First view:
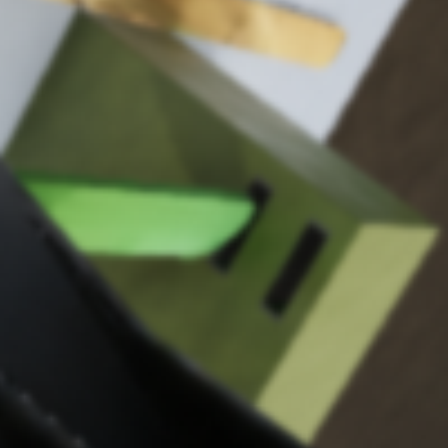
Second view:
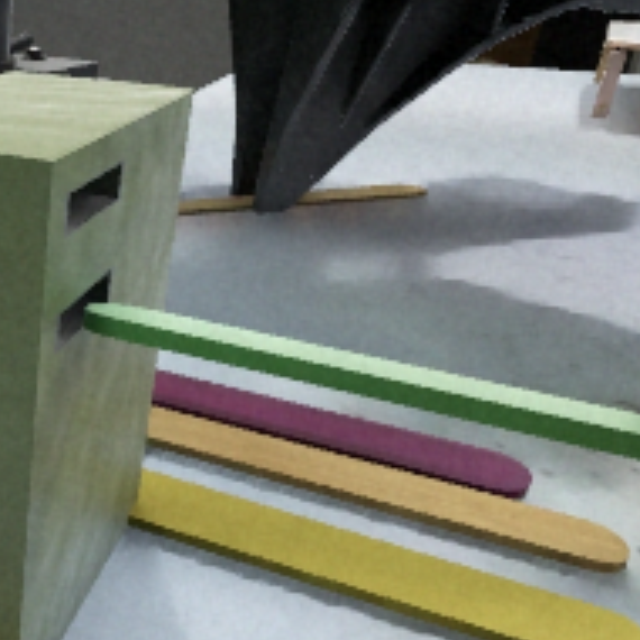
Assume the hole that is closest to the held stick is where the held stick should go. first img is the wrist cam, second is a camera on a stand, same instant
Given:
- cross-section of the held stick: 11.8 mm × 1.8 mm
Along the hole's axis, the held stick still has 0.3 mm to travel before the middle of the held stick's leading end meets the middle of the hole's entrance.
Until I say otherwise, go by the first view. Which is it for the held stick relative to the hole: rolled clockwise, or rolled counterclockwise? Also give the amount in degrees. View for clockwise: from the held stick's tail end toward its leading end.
clockwise, 16°

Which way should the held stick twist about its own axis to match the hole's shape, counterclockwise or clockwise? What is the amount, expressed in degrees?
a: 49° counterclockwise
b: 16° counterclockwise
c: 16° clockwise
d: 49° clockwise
b

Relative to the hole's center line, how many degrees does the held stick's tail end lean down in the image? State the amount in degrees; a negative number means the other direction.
-1
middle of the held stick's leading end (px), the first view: x=234, y=226
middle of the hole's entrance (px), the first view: x=240, y=226
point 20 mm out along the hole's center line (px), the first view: x=155, y=222
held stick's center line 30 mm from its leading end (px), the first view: x=105, y=216
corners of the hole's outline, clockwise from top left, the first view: x=254, y=179, x=272, y=192, x=226, y=272, x=209, y=258
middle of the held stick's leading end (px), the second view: x=88, y=313
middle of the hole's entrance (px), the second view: x=85, y=308
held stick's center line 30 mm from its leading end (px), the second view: x=433, y=390
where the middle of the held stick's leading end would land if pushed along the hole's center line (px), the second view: x=86, y=312
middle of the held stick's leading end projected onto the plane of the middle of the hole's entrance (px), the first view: x=235, y=226

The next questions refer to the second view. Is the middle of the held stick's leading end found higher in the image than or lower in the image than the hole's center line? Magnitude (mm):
0 mm
